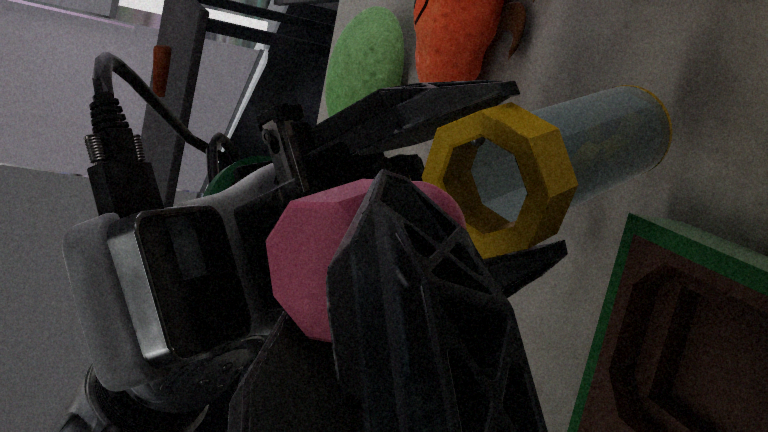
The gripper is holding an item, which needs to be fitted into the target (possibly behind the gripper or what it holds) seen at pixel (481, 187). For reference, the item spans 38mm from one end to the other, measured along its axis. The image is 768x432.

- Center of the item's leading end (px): (430,226)
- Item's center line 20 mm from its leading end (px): (376,249)
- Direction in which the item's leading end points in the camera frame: [0.59, -0.22, 0.78]
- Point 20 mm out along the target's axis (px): (431,206)
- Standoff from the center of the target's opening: 25.3 mm
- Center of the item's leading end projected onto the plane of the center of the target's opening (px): (494,199)
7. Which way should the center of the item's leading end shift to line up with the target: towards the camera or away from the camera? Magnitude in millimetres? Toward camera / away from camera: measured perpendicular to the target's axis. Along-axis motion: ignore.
2.2 mm away
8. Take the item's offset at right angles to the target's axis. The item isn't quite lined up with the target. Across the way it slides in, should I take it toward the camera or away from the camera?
away
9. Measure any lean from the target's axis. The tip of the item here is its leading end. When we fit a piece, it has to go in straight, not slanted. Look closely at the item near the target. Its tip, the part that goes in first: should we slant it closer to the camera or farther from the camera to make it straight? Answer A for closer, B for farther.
A
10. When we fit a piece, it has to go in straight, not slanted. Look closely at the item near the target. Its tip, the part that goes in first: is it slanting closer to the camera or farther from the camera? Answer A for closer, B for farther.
B
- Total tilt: 6°
